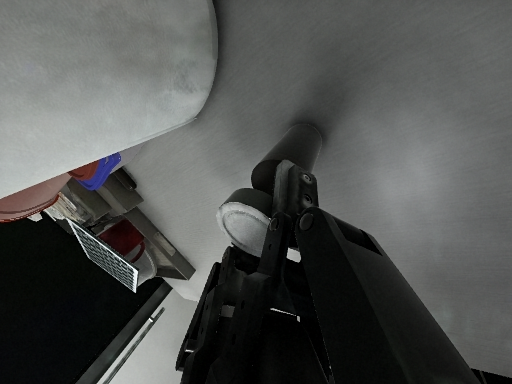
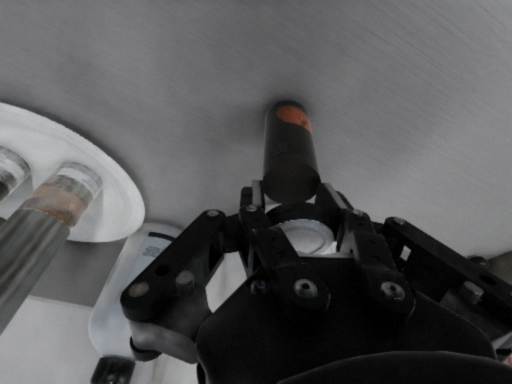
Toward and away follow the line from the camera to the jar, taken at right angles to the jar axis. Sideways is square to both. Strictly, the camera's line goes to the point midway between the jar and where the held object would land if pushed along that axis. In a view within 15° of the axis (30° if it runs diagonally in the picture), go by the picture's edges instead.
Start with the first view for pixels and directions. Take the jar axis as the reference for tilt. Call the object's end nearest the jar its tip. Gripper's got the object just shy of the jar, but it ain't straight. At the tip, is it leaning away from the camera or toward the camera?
Toward

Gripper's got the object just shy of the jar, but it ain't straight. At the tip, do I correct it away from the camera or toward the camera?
Away

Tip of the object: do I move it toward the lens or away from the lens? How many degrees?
Away from the lens, 4°
